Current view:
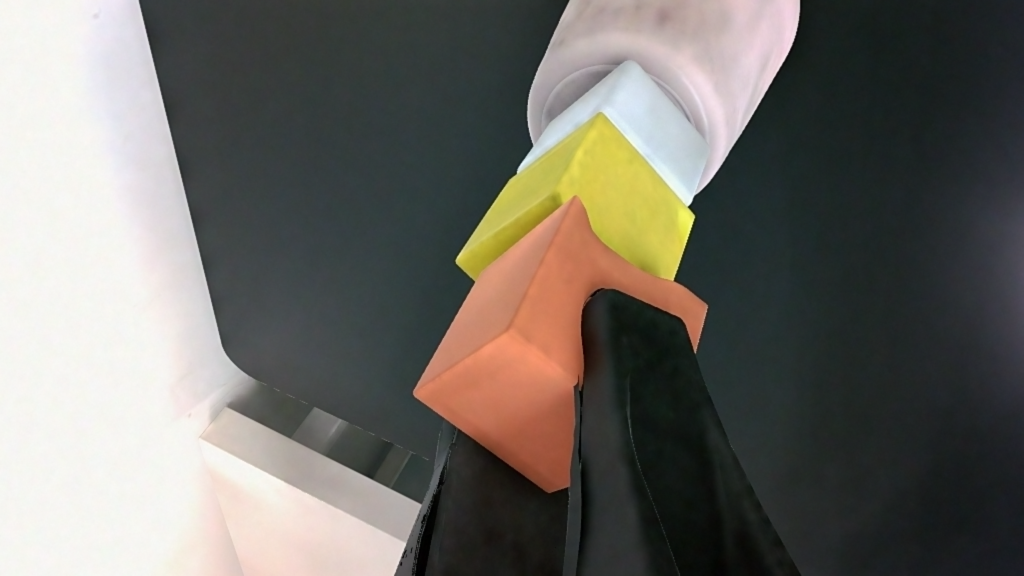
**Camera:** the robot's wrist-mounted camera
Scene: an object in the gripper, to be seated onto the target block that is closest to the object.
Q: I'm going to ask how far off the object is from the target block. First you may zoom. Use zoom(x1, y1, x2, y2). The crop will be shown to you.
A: zoom(370, 70, 870, 570)
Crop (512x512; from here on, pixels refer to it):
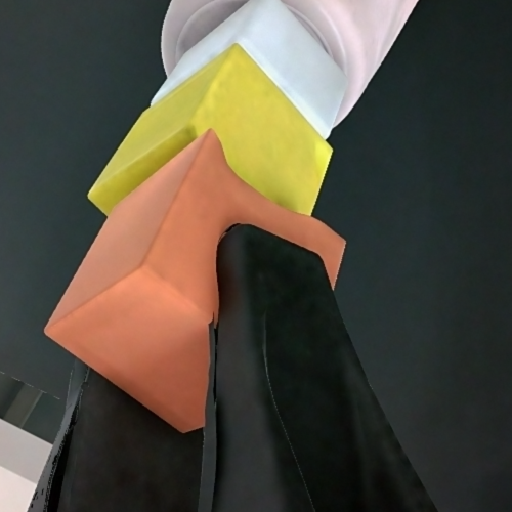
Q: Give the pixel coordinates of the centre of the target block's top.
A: (188, 222)
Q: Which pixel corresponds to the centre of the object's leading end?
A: (224, 221)
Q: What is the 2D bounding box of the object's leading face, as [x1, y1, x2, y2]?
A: [114, 123, 348, 299]
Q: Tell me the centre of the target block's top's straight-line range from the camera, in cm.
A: 15.6 cm
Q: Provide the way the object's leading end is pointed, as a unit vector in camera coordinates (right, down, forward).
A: [0.36, -0.69, 0.63]
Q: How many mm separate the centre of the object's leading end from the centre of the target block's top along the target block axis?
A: 1.8 mm
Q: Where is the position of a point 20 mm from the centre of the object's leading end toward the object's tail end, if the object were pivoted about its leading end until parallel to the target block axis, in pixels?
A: (191, 292)
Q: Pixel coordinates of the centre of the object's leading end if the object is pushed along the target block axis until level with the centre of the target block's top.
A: (227, 215)
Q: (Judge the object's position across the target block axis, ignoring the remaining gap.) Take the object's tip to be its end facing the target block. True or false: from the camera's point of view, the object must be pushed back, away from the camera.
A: True
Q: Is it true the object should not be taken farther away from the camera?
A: No
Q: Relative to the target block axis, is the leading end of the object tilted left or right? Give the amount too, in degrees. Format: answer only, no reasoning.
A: Left, 1°
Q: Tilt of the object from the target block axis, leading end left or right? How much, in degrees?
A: Left, 1°
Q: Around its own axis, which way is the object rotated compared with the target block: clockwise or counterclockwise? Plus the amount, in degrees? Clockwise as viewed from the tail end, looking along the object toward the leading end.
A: Counterclockwise, 5°
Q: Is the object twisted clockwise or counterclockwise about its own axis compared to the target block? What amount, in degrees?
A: Counterclockwise, 5°
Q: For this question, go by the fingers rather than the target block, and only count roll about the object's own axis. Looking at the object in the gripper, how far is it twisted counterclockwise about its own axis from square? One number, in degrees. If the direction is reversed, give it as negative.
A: 5
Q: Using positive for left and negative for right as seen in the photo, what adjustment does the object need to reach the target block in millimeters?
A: +6.7 mm
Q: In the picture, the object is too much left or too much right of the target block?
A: Too much right
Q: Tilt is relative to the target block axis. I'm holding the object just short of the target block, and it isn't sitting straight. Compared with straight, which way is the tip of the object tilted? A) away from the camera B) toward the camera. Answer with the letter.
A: B
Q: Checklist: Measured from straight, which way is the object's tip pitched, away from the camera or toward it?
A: The tip is pitched 2° toward the camera.
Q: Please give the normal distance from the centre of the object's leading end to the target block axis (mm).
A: 9.7 mm
